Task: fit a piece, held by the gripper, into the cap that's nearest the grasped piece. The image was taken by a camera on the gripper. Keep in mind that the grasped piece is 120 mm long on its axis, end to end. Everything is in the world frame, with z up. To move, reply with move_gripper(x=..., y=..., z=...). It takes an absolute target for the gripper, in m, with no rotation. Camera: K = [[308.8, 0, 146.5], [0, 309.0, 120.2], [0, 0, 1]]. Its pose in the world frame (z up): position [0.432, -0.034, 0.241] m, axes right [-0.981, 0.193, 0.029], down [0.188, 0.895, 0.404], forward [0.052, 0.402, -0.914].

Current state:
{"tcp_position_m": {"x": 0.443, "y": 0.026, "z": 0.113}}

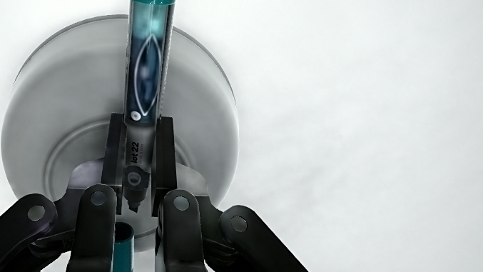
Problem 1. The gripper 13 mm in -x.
move_gripper(x=0.430, y=0.026, z=0.113)
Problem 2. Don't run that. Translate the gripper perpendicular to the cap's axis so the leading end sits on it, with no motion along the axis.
move_gripper(x=0.450, y=0.024, z=0.113)
